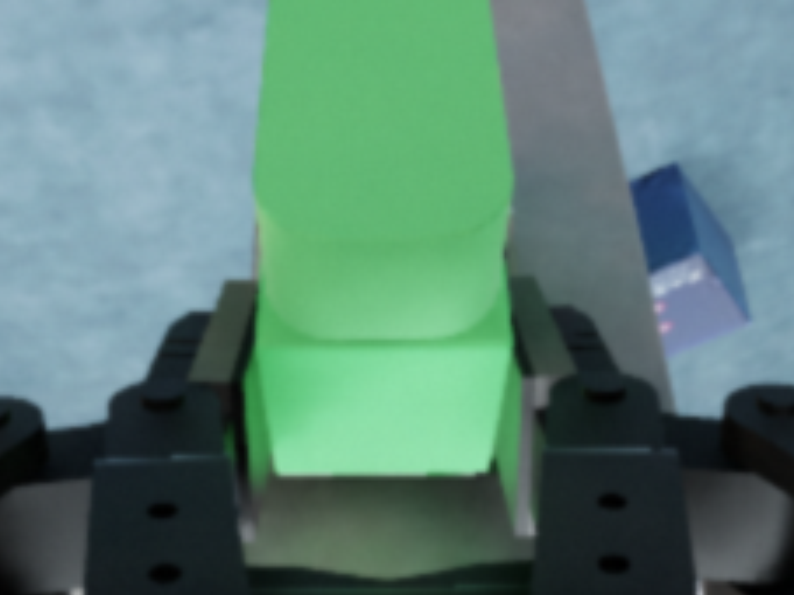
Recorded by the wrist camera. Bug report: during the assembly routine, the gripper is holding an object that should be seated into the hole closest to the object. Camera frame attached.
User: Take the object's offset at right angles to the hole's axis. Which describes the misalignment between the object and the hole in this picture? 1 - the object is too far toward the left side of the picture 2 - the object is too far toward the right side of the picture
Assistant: 1
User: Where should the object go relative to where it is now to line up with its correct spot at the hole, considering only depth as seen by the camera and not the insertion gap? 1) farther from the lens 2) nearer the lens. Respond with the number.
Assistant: 1
